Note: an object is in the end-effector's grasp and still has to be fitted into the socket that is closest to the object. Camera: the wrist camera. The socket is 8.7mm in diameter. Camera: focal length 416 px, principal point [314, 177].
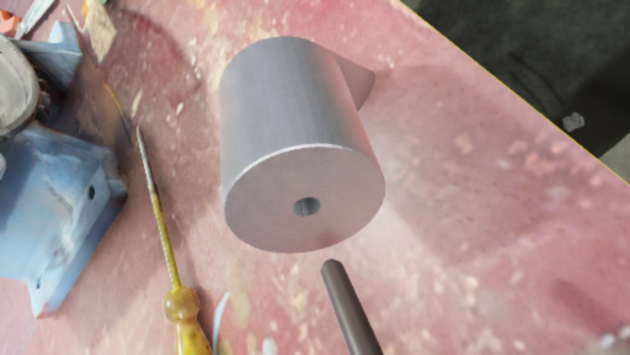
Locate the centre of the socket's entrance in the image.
[306, 207]
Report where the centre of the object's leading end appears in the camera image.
[329, 263]
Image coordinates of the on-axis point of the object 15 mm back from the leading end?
[348, 310]
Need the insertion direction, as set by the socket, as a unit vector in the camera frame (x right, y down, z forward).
[-0.18, -0.71, 0.68]
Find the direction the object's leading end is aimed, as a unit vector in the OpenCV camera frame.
[-0.30, -0.65, 0.69]
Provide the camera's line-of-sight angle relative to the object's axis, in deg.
57
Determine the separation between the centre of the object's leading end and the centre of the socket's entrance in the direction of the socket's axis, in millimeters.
17.8
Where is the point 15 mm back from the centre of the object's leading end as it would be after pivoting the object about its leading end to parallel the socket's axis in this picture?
[341, 313]
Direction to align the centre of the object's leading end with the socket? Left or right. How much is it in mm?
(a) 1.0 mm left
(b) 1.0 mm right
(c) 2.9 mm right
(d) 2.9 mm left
d
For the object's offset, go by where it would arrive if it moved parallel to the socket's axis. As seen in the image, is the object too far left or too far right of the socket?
Too far right
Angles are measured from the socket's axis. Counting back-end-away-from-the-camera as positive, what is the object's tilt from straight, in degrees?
-2 degrees
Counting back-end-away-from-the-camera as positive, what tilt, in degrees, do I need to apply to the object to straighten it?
2 degrees
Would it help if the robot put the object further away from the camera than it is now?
No
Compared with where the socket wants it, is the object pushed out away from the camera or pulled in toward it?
Pushed out
